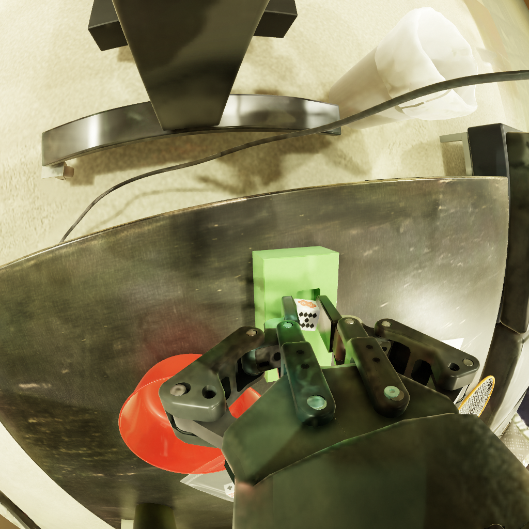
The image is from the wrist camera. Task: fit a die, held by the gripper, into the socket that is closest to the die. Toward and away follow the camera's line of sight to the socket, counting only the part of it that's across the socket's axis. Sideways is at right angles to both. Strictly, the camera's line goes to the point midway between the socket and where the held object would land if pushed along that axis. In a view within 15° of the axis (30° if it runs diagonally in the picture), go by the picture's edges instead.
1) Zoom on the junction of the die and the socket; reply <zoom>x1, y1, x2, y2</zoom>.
<zoom>260, 260, 360, 360</zoom>
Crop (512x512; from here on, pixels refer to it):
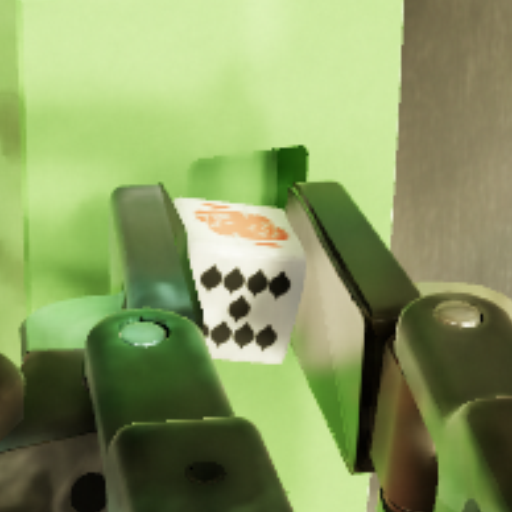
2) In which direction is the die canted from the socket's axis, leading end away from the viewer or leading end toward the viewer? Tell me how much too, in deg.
8.6° away
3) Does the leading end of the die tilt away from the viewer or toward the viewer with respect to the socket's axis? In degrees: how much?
8.6° away
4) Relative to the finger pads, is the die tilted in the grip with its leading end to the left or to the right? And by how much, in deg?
0.0°
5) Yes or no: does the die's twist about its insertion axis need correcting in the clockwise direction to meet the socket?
No
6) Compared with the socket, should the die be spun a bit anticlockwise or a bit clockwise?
anticlockwise
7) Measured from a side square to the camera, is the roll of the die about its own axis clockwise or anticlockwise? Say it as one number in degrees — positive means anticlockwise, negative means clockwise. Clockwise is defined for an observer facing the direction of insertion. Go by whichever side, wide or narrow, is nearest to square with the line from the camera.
-29.4
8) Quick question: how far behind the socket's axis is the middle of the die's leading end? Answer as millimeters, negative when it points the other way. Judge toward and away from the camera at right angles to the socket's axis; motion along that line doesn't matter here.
-3.1
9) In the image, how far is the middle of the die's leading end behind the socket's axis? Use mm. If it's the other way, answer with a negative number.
-3.1
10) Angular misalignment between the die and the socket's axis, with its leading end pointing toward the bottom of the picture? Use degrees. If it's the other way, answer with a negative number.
-11.8
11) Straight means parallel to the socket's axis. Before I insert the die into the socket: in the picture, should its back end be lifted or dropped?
Lifted
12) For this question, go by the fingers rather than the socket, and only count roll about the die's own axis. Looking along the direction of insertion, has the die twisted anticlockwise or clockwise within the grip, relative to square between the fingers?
clockwise
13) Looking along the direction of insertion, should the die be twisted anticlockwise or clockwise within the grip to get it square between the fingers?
anticlockwise
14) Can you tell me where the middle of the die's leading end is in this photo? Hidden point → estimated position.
[217, 253]
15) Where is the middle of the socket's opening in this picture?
[247, 214]
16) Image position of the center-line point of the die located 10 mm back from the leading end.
[229, 287]
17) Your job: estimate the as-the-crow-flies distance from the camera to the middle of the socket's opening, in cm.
18.6 cm
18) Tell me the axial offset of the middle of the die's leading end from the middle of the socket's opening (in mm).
5.4
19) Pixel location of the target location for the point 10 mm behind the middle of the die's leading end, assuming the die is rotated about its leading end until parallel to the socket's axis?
[248, 282]
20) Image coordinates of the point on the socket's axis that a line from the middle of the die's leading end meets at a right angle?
[264, 228]
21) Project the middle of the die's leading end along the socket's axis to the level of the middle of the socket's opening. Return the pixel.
[201, 238]
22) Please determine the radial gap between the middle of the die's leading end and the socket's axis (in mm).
7.4
